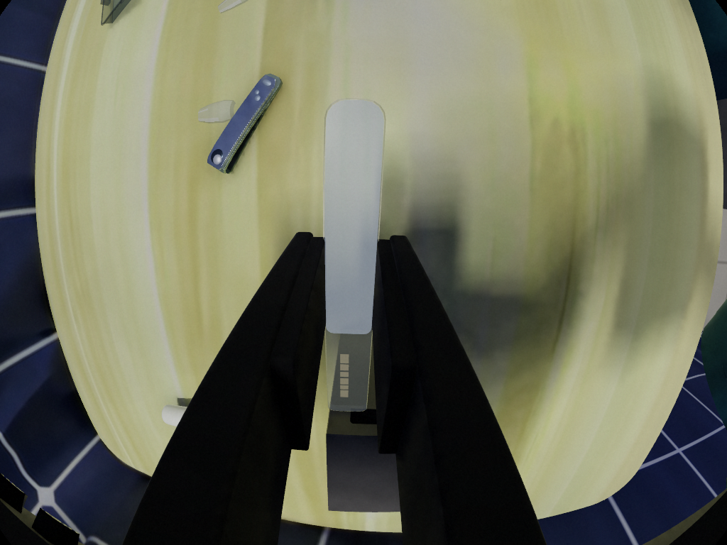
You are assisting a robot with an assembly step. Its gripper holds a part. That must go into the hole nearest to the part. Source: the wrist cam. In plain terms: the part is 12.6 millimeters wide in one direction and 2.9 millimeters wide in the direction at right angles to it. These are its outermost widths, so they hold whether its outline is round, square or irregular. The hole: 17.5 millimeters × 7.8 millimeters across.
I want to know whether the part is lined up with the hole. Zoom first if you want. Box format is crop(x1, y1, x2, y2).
crop(250, 300, 420, 470)
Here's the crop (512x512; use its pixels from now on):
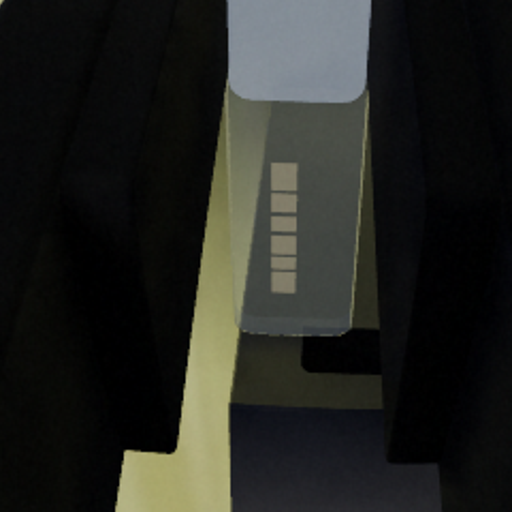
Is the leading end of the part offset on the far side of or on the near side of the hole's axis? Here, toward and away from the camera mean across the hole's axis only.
far side
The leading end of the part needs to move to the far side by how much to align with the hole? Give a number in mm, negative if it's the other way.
-2.3
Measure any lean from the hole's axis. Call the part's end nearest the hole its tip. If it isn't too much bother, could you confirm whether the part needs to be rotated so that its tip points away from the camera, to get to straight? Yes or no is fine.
No
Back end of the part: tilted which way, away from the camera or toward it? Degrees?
Toward the camera, 11°
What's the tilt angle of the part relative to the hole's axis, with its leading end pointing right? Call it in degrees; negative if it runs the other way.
0
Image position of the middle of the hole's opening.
[383, 351]
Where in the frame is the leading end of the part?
[293, 327]
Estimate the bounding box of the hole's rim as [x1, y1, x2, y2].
[300, 326, 467, 375]
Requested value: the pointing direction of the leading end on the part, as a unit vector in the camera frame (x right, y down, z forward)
[-0.04, 0.91, 0.42]
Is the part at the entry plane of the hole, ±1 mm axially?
yes
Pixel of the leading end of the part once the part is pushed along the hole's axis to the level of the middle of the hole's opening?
[292, 332]
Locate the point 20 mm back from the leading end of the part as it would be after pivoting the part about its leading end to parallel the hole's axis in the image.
[298, 172]
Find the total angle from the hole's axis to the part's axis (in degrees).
11
